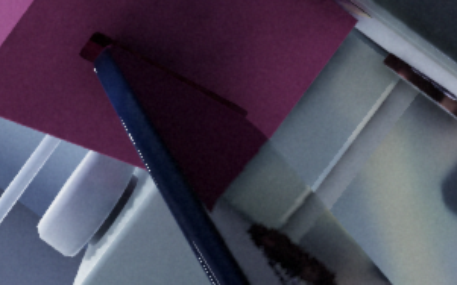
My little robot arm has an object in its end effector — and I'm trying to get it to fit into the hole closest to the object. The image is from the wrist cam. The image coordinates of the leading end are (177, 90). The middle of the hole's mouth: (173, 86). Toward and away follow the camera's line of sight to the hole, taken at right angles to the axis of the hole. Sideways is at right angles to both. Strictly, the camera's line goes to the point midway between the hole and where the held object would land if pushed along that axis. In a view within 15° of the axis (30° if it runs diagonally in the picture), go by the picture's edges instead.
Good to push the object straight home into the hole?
Not yet. Tilt the object's tail end 2 deg right and 4 deg away from the camera, pivoting on its leading end. Then push it straight in.

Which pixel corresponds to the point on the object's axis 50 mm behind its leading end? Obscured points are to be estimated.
(241, 176)

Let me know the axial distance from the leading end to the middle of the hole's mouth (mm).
3 mm

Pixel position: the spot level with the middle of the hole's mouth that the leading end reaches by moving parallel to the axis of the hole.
(174, 86)

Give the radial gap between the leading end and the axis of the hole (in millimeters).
0 mm
